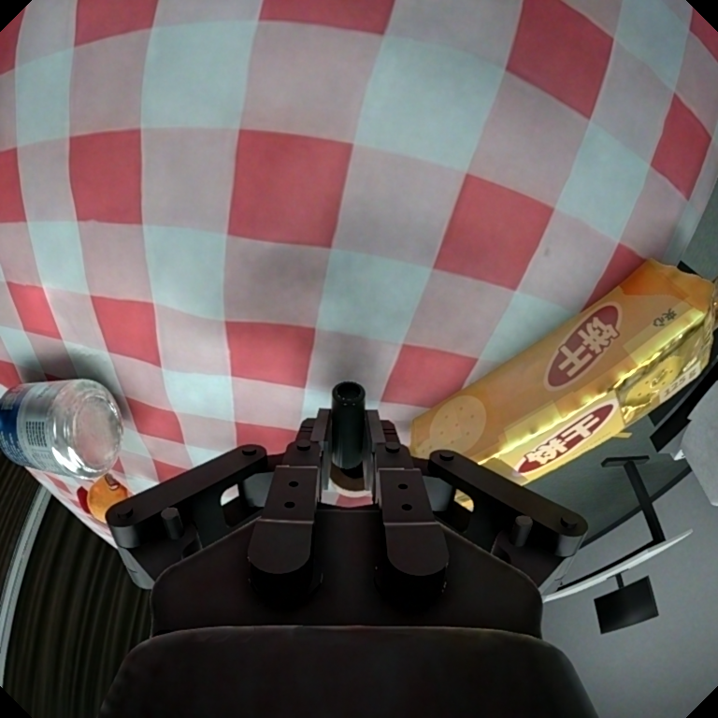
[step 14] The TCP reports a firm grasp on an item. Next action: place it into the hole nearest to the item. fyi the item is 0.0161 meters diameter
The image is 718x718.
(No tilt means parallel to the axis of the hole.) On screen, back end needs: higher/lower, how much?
Lower, 20.6°

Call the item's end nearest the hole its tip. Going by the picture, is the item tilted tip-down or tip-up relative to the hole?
tip-down

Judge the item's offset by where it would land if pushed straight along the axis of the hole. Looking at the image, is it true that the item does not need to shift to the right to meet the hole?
No

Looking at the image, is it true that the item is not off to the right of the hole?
Yes
